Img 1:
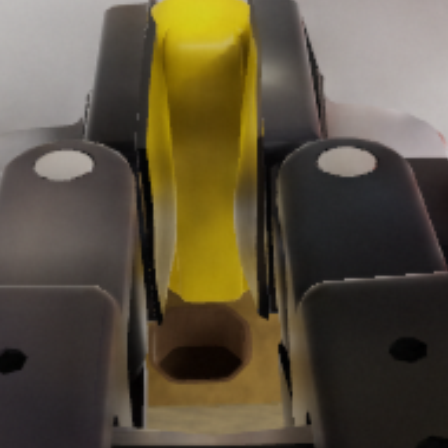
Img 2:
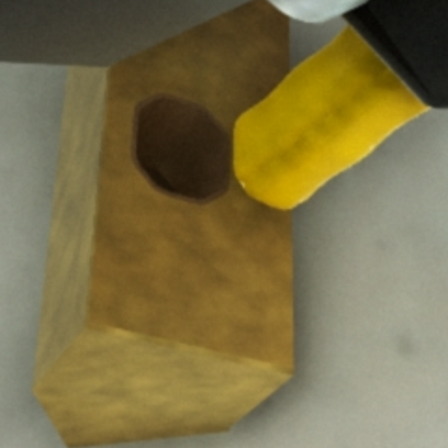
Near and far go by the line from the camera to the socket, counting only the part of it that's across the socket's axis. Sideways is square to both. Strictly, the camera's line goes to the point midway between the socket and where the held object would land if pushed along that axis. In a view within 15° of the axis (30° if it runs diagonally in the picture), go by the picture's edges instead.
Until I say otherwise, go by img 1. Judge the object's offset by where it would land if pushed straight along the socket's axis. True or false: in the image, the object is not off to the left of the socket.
True
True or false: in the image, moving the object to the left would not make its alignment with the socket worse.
True
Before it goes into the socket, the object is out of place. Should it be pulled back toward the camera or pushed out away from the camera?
Pulled back
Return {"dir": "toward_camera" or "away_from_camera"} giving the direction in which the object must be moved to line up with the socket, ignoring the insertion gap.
{"dir": "toward_camera"}
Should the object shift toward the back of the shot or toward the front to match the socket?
Toward the front
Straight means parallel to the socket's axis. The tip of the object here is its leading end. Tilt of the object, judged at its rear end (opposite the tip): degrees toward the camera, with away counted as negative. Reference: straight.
-9°
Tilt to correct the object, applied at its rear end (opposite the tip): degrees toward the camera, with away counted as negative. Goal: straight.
9°
